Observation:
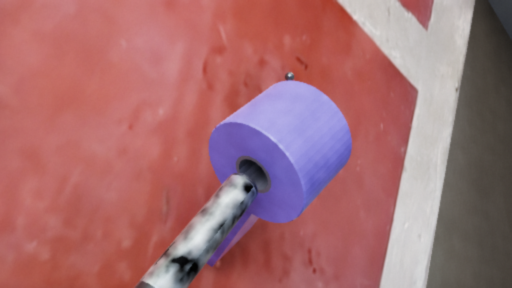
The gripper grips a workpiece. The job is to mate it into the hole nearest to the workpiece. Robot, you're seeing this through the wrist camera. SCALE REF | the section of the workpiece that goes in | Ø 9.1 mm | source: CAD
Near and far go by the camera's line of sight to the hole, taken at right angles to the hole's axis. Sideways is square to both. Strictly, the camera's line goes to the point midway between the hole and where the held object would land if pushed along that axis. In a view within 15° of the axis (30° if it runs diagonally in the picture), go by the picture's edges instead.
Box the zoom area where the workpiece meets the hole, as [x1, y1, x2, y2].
[140, 90, 330, 280]
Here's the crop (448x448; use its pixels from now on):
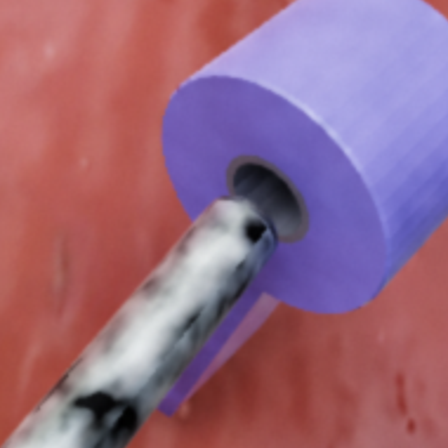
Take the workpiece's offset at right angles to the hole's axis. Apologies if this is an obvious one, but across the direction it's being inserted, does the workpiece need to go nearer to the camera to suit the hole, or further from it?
further
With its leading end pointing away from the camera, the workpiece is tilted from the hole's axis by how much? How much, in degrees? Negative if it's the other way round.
1
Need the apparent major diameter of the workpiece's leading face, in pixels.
79
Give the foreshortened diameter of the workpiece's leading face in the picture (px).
44
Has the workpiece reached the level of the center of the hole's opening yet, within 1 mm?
no
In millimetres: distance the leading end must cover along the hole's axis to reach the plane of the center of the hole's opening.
5 mm
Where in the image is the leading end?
[248, 220]
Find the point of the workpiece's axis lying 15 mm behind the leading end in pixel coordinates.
[174, 312]
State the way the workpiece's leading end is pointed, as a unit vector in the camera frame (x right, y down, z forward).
[0.51, -0.59, 0.62]
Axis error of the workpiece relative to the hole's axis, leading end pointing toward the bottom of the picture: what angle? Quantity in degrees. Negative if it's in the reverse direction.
-7
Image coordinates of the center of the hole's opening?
[266, 199]
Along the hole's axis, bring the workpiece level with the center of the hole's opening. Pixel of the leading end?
[274, 197]
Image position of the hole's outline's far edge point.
[248, 215]
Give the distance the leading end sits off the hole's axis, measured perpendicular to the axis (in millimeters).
2
